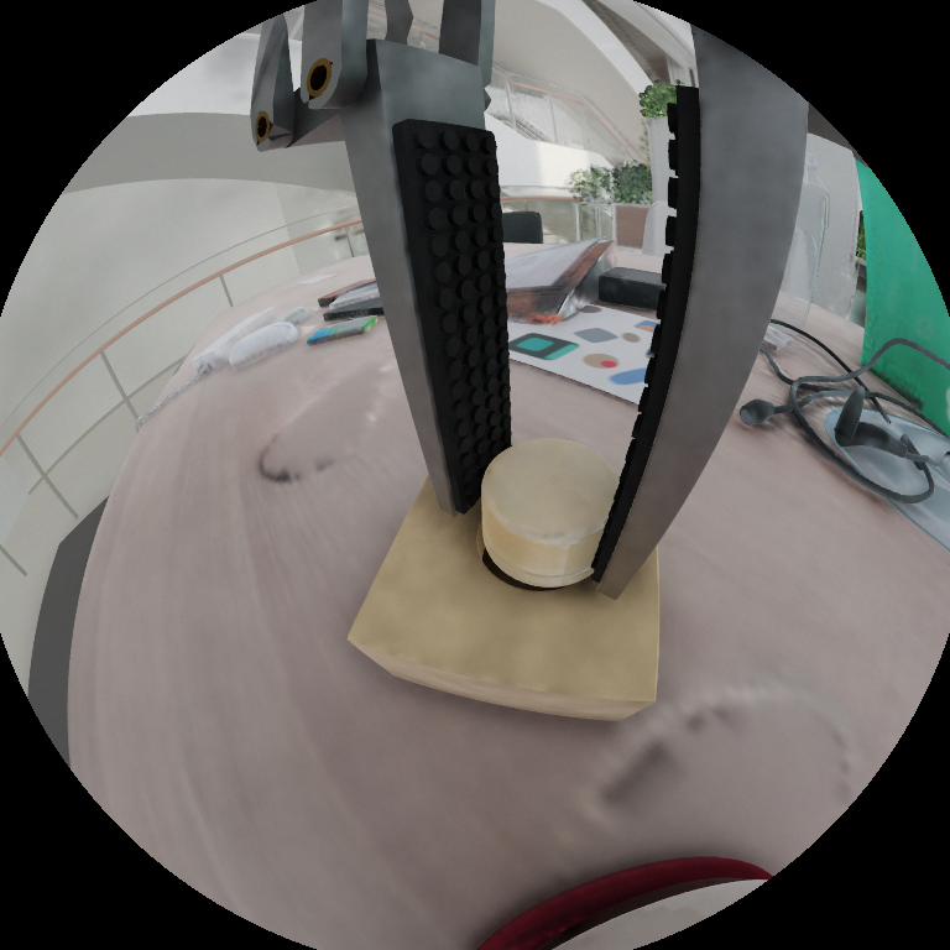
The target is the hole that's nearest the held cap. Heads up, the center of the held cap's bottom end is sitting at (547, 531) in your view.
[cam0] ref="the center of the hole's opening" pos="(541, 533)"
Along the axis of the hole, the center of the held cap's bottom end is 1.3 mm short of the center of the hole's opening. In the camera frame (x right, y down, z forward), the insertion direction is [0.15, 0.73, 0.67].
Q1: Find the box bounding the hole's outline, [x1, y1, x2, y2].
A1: [476, 486, 605, 591]
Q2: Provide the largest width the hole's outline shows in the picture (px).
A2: 129 px
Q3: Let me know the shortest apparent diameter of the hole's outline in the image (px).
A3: 104 px
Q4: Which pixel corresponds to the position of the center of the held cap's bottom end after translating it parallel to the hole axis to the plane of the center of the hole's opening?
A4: (547, 534)
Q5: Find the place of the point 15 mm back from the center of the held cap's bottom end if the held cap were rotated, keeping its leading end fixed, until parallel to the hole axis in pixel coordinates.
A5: (548, 486)
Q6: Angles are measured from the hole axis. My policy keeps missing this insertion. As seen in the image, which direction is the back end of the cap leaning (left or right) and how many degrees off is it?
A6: Right, 4 degrees
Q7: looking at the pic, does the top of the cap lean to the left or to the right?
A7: right
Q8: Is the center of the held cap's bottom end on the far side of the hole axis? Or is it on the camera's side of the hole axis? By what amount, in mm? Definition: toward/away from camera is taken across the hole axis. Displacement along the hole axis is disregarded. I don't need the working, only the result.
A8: 0 mm
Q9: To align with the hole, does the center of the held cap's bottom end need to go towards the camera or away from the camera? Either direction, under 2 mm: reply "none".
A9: none
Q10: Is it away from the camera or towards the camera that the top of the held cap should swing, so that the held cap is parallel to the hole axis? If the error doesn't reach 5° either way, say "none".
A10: none
